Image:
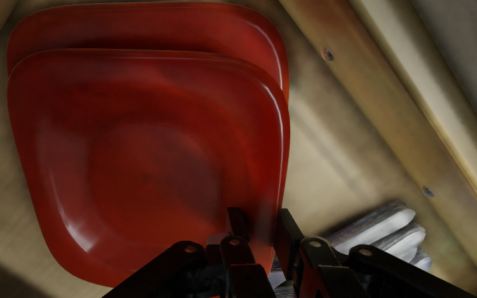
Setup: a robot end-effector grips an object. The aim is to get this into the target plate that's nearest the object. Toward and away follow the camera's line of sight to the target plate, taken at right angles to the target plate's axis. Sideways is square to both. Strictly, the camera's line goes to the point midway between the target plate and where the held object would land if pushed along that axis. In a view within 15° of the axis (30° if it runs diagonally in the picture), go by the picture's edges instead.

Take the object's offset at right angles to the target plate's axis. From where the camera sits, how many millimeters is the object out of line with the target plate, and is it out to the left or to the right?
8 mm, to the right
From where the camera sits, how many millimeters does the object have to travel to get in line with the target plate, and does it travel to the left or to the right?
8 mm, to the left
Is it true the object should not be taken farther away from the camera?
Yes
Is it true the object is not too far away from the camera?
No
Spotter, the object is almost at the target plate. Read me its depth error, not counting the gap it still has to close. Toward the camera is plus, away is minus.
-14 mm
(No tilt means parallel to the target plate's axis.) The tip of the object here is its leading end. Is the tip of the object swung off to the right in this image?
Yes.
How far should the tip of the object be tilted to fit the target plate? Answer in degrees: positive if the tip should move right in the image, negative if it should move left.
-7°
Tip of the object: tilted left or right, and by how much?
Right by 7°
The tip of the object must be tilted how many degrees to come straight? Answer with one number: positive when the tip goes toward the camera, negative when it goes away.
-4°
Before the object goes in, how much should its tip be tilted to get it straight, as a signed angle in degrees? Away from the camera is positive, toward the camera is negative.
+4°
